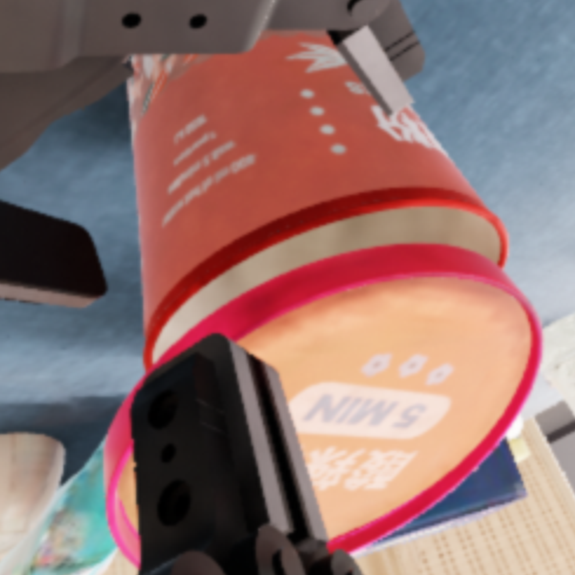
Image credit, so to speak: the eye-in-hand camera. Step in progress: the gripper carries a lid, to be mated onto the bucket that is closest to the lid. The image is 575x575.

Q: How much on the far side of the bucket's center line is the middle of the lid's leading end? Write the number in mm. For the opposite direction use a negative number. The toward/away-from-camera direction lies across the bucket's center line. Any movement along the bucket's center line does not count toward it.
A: 1
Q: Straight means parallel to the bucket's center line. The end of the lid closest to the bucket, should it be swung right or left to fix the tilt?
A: It should be swung right.
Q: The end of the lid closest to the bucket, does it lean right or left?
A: It leans left.
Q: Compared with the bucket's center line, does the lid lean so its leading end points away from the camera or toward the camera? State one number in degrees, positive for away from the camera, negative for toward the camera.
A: 13.8
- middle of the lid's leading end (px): (330, 410)
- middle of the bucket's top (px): (336, 322)
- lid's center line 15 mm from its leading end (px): (351, 457)
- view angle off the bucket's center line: 66.4°
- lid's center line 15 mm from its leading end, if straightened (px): (349, 463)
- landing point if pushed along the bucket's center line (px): (304, 336)
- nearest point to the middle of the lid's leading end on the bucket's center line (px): (364, 396)
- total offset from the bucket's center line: 10 mm
